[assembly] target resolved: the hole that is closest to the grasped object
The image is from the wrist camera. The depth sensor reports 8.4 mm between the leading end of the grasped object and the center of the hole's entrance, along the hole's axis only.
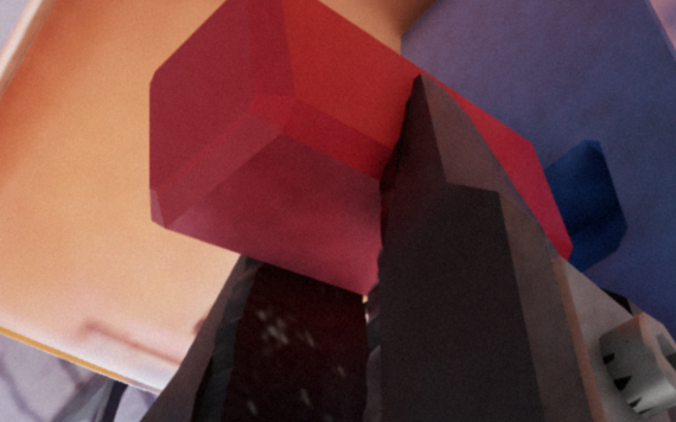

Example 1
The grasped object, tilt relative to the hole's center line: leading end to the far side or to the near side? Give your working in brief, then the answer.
If it were straight, the grasped object would be seen about 56° from end-on
It's seen about 39° from end-on
Its rear end leans 56 - 39 = 17° to the near side, so its leading end points to the far side
Final answer: far side
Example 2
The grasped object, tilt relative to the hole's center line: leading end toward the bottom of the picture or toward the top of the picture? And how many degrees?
up, 4 degrees
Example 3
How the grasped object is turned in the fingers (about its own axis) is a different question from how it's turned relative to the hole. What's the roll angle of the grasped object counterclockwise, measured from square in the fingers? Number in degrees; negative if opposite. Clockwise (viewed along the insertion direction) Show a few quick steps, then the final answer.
Across its leading end, its midline runs from (428, 266) to (551, 192)
Square in the fingers, that would run from (429, 268) to (550, 190)
So it's rolled about 2° clockwise
Final answer: -2
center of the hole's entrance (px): (550, 224)
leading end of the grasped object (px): (487, 231)
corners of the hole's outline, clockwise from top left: (487, 212), (595, 130), (631, 240), (502, 323)
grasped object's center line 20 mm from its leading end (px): (386, 181)
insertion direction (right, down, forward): [0.78, 0.49, 0.40]
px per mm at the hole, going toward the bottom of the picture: 7.3
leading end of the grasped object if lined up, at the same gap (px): (507, 195)
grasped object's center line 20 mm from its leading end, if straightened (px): (370, 156)
